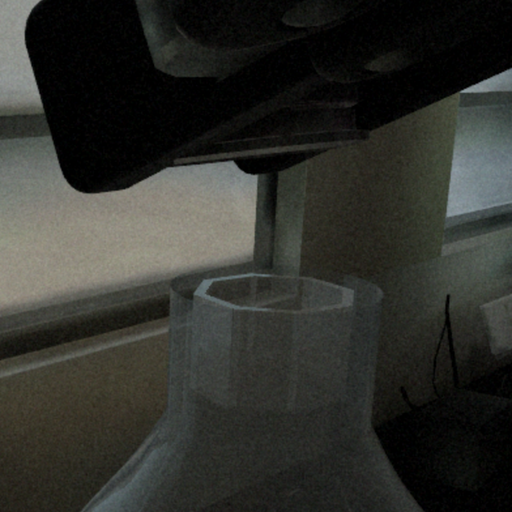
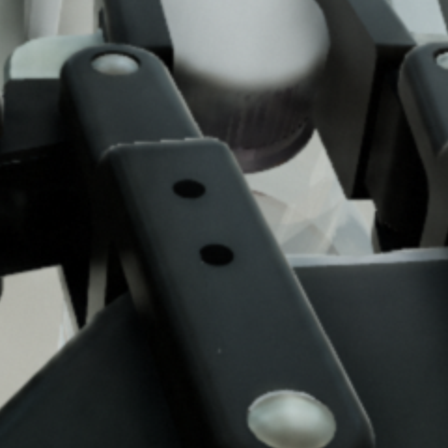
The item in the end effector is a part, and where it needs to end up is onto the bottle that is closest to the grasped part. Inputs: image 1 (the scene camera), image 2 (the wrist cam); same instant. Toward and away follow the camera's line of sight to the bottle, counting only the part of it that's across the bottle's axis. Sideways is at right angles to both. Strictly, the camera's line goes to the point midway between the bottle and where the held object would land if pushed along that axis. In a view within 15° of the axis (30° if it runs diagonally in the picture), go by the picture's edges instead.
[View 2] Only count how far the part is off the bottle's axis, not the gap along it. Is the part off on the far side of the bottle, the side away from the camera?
No
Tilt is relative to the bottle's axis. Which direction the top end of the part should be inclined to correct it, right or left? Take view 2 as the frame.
It should be inclined to the right.
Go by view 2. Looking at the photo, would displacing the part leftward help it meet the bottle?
No
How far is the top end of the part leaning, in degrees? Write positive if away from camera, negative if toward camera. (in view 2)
+10°
